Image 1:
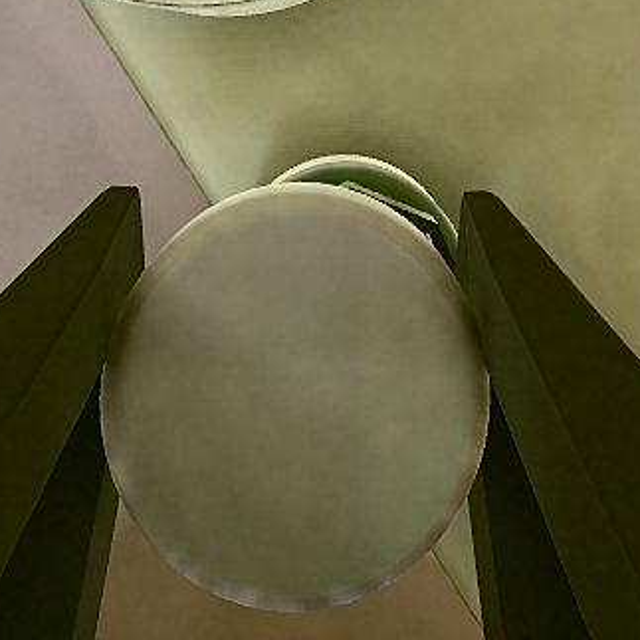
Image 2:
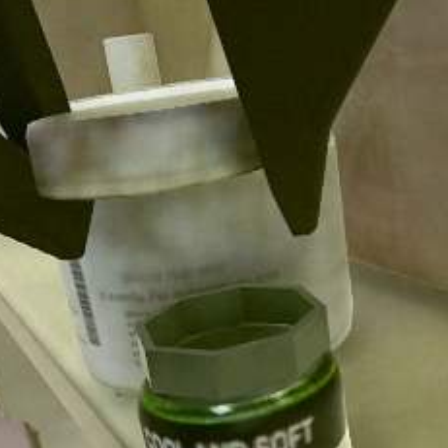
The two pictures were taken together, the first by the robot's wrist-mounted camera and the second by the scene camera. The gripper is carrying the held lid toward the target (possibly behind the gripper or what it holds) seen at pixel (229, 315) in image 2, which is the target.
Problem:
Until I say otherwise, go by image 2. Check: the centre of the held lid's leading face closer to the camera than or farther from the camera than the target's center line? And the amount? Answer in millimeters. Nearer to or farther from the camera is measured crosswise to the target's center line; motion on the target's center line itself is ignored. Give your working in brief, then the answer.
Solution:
Image 2: leading end at (165, 172), target at (229, 315)
Image 1: leading end at (298, 370), target at (350, 317)
Let g be the gap along the axis, d the offset away from image 2's camera, and s the offset to the right in image 2
s ≈ -5.3 mm
In image 2 it looks 20.3 mm out along the axis: 0.94 g + 0.34 d + 0.01 s = 20.3
In image 1 it looks 3.6 mm out along the axis: 0.22 g - 0.97 d - 0.08 s = 3.6
Solving: g = 21.1 mm, d = 1.5 mm
Answer: Farther, 1.5 mm
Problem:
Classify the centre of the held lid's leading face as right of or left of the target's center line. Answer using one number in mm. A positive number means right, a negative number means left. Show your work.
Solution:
Leading end at (165, 172), target at (229, 315)
Gap along the axis ≈ 21.1 mm
Pushed straight on, it lands at (191, 318)
Its miss has a component of 37.7 px left
Scale that way ≈ 7.15 px/mm
Offset = 37.7 / 7.15 = 5.3 mm
Answer: -5.3
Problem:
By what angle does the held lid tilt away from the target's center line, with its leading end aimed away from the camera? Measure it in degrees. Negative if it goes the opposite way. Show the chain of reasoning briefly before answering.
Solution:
If it were straight, the held lid would be seen about 81° from end-on
It's seen about 82° from end-on
Its tail end leans 82 - 81 = 1° farther from the camera, so its leading end points closer to the camera
Answer: -1
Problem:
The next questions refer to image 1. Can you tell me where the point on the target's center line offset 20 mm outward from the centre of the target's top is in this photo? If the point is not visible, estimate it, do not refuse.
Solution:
(358, 370)
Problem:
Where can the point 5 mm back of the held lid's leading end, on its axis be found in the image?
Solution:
(296, 385)
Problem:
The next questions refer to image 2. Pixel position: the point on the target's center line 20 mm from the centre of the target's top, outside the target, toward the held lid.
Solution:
(206, 176)
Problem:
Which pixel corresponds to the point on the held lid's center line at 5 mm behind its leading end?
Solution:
(158, 135)
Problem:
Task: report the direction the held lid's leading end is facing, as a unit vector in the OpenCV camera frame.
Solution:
[0.12, 0.95, 0.28]
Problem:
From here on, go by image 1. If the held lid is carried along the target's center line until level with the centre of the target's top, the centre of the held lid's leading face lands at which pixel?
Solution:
(300, 314)
